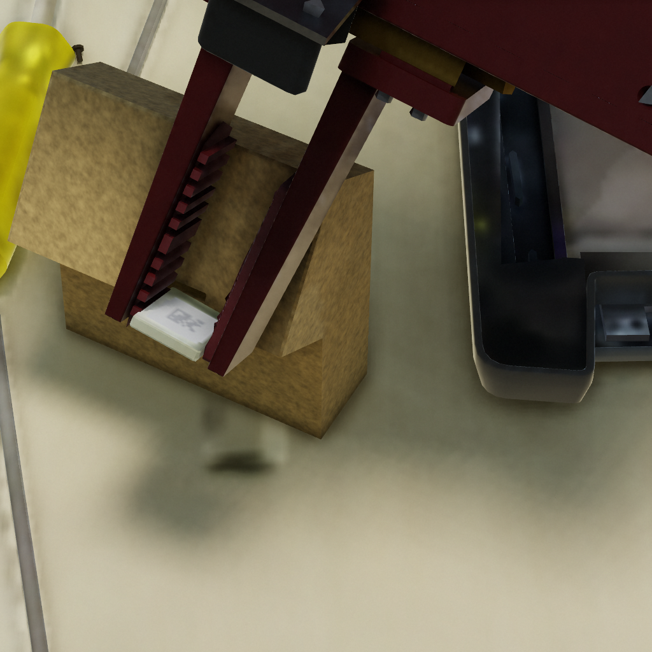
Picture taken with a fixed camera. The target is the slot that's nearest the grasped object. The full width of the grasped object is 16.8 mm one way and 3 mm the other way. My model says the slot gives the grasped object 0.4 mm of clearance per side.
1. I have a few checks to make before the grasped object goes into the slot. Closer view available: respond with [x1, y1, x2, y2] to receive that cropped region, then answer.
[60, 170, 300, 410]
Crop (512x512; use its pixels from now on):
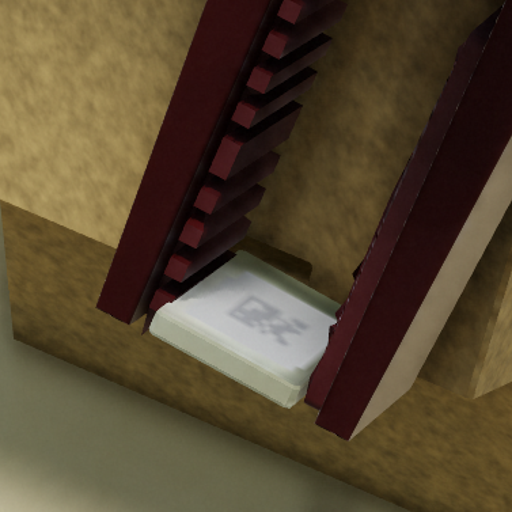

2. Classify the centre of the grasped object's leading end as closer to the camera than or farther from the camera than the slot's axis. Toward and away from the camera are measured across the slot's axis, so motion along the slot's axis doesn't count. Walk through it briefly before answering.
Leading end at (303, 296), slot at (238, 249)
Gap along the axis ≈ 7.7 mm
Pushed straight in, it lands at (334, 283)
Its miss has a component of 78.0 px closer to the camera
Scale that way ≈ 8.33 px/mm
Offset = 78.0 / 8.33 = 9.4 mm
=> Closer

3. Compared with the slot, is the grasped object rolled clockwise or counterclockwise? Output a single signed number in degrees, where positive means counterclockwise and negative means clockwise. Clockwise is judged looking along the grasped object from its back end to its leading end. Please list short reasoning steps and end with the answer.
Across its leading end, its midline runs from (235, 258) to (372, 334)
Matched to the slot, that would run from (231, 269) to (376, 323)
So it's rolled about 9° clockwise
=> -9

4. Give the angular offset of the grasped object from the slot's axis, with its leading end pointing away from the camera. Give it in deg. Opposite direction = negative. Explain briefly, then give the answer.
Leading end at (303, 296)
20 mm back along its center line: (240, 345)
If it were straight, that would be at (219, 329)
The difference has a component of 13.5 px closer to the camera
At about 8.67 px/mm, that's 13.5 / 8.67 = 1.6 mm
Its back end leans asin(1.6 / 20) = 5° that way, so its leading end points farther from the camera
=> 5

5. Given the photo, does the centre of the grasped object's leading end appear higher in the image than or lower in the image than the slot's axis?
Lower

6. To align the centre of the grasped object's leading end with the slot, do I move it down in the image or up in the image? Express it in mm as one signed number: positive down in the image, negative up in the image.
-7.1

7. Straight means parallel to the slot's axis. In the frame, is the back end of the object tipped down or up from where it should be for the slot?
down

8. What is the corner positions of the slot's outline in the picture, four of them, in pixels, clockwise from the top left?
(172, 204), (313, 264), (304, 295), (163, 236)

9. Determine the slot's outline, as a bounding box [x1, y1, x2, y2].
[163, 204, 313, 295]

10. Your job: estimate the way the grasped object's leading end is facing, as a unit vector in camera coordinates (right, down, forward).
[0.28, -0.25, 0.93]

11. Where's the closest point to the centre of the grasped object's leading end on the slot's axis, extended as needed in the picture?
(206, 261)
